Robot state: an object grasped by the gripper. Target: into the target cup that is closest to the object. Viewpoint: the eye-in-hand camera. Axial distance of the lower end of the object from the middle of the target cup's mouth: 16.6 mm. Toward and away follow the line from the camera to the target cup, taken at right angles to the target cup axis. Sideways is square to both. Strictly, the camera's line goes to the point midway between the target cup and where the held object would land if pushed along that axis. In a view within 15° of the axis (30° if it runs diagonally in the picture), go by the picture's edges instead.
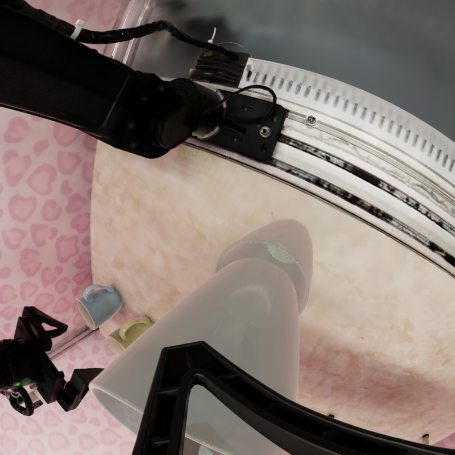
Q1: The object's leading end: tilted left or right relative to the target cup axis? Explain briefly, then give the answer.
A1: Leading end at [255, 293]
50 mm back along its center line: [231, 345]
If it were straight, that would be at [222, 339]
The difference has a component of 10.2 px right
At about 1.85 px/mm, that's 10.2 / 1.85 = 5.5 mm
Its tail end leans asin(5.5 / 50) = 6° that way, so its leading end points left
Final answer: left

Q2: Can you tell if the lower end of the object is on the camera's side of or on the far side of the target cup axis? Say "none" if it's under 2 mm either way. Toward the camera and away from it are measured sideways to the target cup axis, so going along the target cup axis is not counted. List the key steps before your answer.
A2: Leading end at [255, 293], target cup at [258, 288]
Gap along the axis ≈ 16.6 mm
Pushed straight in, it lands at [263, 282]
Its miss has a component of 7.3 px towards the camera
Scale that way ≈ 1.05 px/mm
Offset = 7.3 / 1.05 = 7.0 mm
Final answer: camera's side
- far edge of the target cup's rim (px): [238, 316]
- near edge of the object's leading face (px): [275, 263]
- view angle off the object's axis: 39°
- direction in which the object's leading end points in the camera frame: [0.35, -0.32, 0.88]
